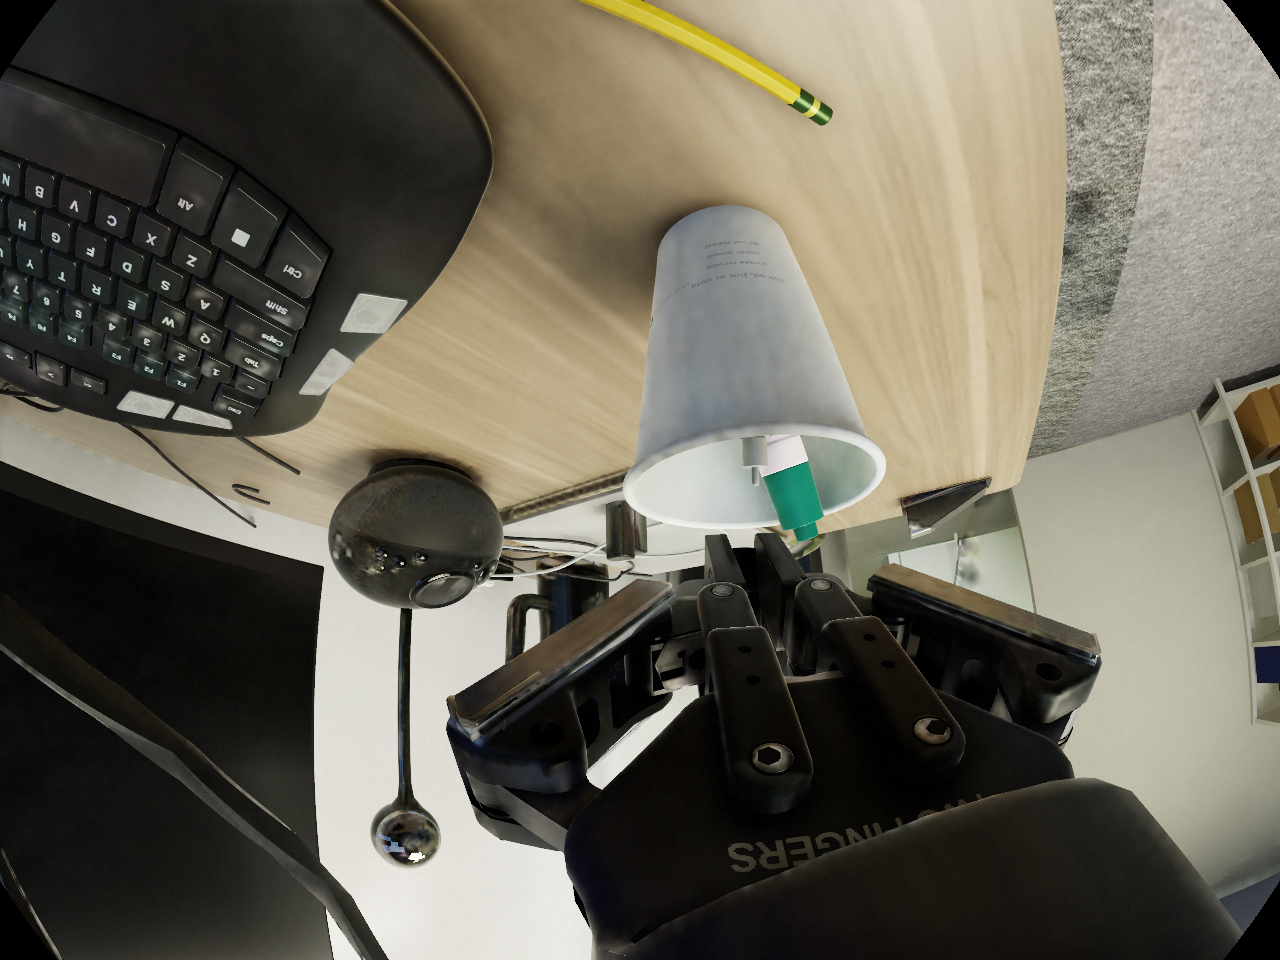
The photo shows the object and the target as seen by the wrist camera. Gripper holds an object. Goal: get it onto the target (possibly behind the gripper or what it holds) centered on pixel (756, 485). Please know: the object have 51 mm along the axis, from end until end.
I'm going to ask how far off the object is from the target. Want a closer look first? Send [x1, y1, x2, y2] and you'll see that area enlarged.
[670, 450, 810, 590]
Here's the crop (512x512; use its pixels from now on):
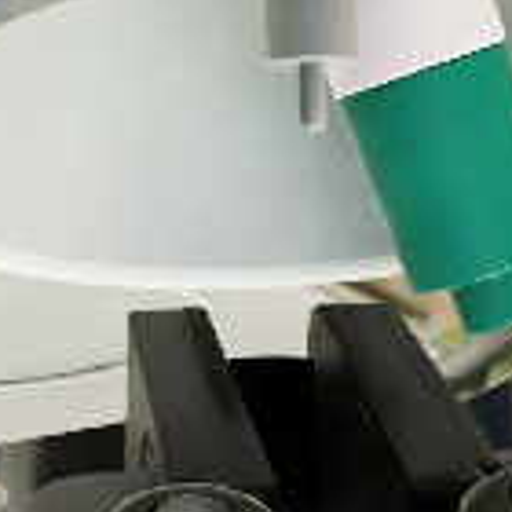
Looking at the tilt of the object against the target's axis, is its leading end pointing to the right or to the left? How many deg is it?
1 deg right
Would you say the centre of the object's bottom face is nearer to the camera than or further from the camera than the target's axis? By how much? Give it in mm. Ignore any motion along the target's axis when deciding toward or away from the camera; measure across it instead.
3.2 mm nearer
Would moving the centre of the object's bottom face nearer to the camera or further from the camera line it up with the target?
further
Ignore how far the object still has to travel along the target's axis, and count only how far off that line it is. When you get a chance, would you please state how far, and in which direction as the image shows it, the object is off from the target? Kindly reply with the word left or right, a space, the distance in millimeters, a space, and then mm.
left 8.0 mm
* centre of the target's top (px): (314, 131)
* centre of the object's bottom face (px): (252, 370)
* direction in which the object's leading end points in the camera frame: [-0.02, -0.94, 0.34]
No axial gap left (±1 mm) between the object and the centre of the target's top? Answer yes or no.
no
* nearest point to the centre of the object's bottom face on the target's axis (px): (340, 369)
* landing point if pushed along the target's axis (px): (229, 128)
